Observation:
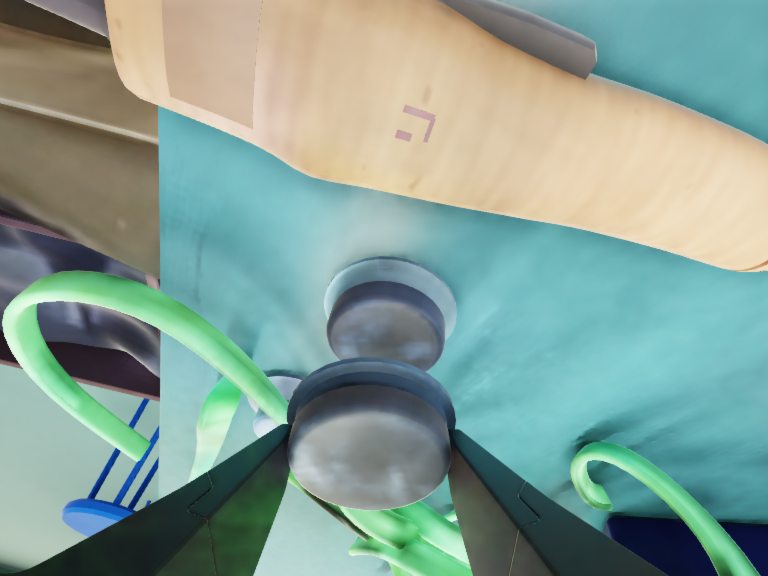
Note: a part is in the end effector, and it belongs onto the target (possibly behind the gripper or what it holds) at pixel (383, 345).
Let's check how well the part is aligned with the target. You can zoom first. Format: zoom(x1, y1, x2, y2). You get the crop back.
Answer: zoom(260, 240, 560, 540)
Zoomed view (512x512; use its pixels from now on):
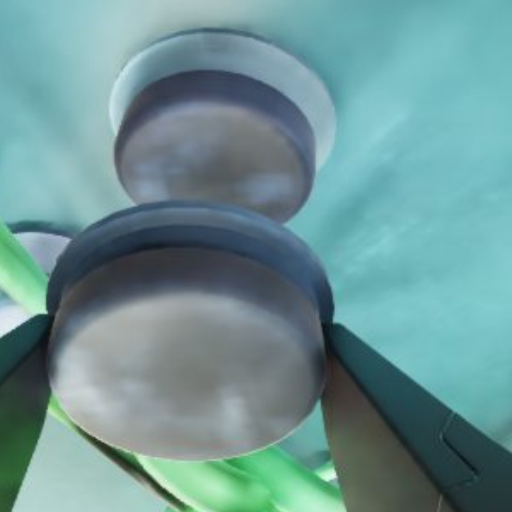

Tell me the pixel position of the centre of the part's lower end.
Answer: (190,304)

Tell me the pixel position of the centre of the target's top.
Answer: (211,180)

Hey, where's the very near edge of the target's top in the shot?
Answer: (223,106)

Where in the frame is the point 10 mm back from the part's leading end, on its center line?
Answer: (187,347)

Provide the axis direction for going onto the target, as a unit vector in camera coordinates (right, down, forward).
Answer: [0.13, -0.63, 0.77]

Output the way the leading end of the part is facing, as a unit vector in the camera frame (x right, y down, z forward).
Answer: [0.02, -0.53, 0.85]

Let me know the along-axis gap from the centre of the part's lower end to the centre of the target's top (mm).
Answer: 29.1

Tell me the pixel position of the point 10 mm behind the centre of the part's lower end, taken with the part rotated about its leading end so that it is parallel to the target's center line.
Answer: (182,351)

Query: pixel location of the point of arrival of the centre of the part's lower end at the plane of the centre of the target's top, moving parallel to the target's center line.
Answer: (209,193)

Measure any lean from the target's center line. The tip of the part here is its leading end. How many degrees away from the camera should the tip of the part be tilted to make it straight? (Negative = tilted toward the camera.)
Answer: -8°

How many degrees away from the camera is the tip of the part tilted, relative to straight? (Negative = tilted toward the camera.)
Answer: 8°

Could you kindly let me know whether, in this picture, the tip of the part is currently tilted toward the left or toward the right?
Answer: The tip is tilted toward the left.

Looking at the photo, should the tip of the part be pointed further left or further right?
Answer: It should be pointed further right.

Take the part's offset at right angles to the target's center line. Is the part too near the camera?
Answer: No

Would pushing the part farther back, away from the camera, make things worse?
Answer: Yes
